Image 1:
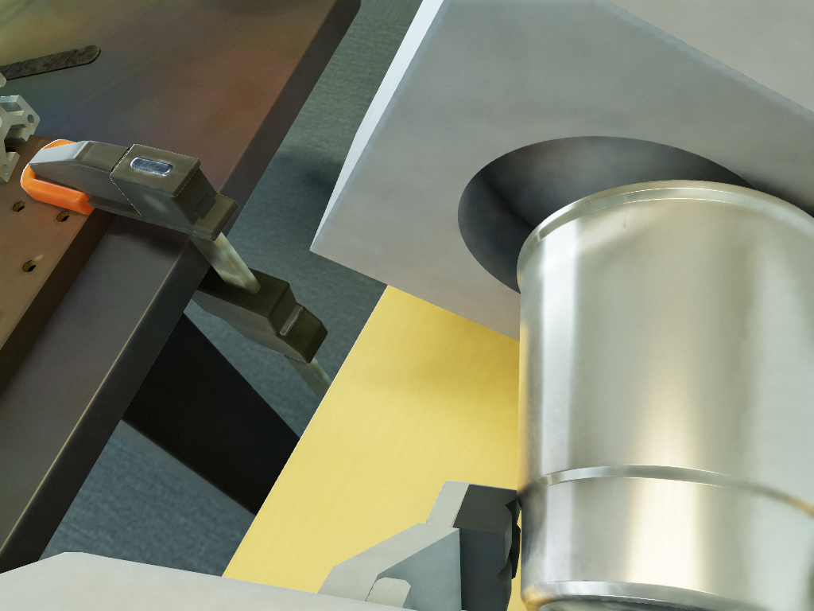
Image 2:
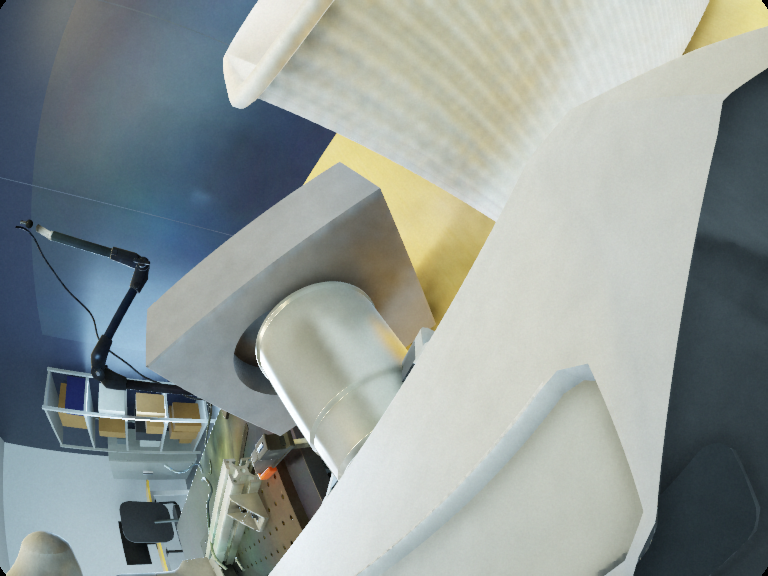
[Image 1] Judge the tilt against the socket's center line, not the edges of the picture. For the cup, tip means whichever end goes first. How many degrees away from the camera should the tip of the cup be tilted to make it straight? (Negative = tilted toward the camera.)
-2°

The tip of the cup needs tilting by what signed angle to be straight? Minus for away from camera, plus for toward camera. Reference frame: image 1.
+2°

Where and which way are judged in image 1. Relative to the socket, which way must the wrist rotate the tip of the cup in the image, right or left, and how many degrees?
Right, 6 degrees

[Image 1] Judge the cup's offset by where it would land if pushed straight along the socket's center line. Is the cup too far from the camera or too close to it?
Too far from the camera, by 4 mm.

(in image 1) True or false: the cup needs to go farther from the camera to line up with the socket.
False

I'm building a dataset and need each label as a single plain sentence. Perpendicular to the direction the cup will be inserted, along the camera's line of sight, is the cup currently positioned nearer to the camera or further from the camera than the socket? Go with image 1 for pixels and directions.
It is positioned further from the camera.

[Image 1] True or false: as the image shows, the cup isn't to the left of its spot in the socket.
True

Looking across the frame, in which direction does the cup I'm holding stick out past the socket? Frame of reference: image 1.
To the right.

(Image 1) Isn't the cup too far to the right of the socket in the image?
Yes
